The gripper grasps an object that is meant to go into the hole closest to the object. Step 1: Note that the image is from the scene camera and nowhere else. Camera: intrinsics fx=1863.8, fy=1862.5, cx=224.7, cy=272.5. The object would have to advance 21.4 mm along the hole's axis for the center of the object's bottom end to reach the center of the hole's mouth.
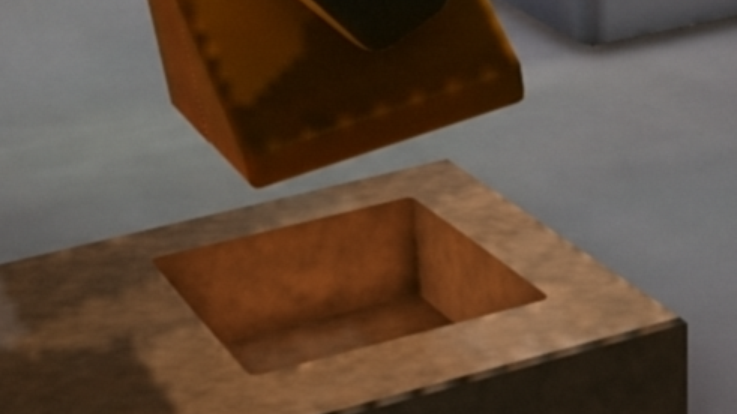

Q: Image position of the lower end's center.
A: (339, 102)
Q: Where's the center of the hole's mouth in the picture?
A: (339, 277)
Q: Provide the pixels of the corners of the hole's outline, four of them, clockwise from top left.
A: (148, 259), (413, 195), (551, 298), (250, 377)
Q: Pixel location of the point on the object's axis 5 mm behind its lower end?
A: (331, 61)
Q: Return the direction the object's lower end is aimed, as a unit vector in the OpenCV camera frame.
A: [0.20, 0.87, 0.45]
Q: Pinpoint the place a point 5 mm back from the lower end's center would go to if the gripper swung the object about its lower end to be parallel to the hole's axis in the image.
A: (335, 60)
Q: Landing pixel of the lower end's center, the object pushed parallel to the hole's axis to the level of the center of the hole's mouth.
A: (353, 273)
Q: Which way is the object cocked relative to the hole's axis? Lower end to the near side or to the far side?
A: Far side
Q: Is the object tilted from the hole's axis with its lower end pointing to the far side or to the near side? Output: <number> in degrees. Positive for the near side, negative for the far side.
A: -2.9
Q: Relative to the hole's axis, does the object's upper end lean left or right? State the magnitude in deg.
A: 5.9 deg left
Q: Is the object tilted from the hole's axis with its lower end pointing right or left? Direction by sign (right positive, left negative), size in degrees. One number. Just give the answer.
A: 5.9
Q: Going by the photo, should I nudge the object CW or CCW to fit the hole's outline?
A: Nudge it 2.2° CCW.
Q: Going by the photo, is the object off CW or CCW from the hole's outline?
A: It's off 2.2° CW.
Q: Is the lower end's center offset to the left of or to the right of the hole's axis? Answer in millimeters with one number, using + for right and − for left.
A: 1.6
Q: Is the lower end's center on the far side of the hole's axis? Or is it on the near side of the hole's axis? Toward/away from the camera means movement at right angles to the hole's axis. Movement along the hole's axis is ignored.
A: Far side
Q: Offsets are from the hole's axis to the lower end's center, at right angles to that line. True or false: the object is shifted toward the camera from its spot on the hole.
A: False
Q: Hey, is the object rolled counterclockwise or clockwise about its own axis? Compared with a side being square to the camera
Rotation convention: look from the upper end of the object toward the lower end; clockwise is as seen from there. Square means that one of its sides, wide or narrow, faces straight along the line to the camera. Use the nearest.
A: Counterclockwise
